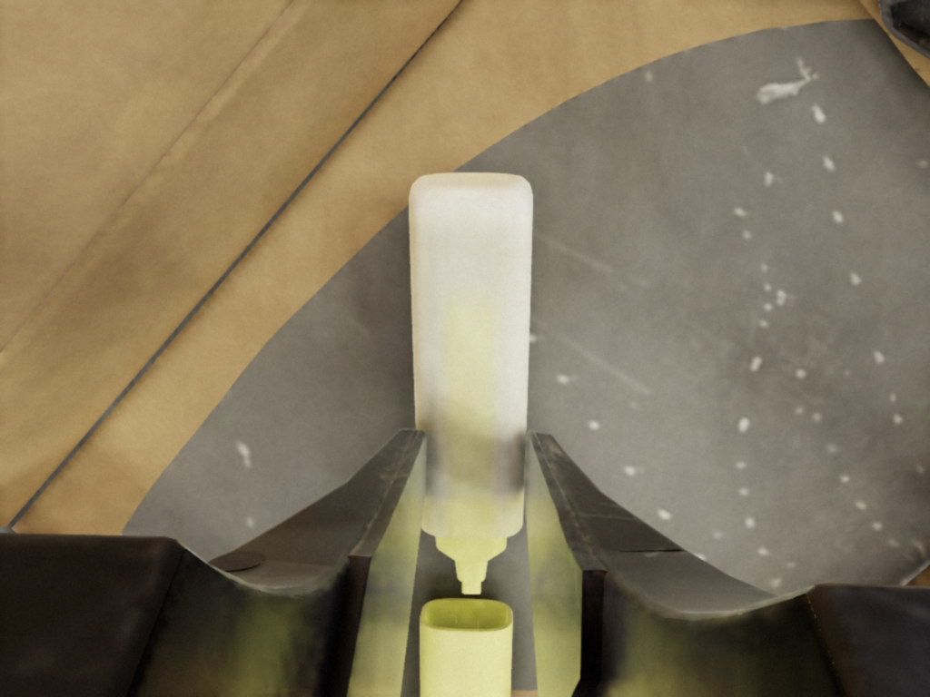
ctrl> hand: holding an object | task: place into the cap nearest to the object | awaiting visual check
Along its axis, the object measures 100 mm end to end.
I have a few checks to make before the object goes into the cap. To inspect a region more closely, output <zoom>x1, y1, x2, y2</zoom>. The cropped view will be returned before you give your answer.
<zoom>340, 437, 600, 697</zoom>
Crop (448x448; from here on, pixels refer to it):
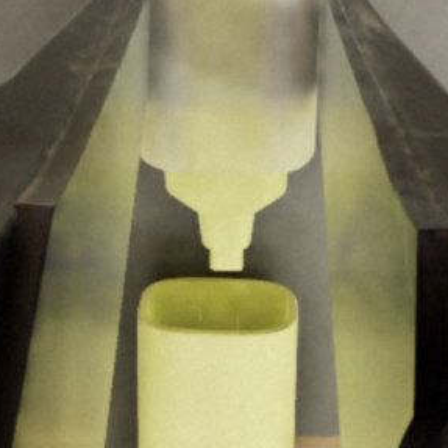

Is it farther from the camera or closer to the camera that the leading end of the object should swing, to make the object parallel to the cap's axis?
Closer

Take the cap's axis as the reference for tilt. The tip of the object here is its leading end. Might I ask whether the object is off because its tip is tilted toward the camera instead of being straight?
No

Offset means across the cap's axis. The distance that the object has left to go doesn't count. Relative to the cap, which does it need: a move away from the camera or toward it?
away

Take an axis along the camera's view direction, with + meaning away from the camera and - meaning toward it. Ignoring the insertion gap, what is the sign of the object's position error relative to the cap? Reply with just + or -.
-

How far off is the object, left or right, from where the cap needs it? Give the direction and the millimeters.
1.1 mm right

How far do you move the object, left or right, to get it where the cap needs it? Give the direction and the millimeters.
1.1 mm left
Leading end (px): [226, 267]
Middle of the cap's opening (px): [218, 305]
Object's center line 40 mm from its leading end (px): [226, 28]
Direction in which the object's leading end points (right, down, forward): [0.00, 0.91, 0.42]
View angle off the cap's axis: 60°
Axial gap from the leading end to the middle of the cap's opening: 10.1 mm
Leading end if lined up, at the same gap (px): [218, 241]
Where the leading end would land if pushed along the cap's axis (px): [225, 333]
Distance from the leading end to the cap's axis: 7.7 mm
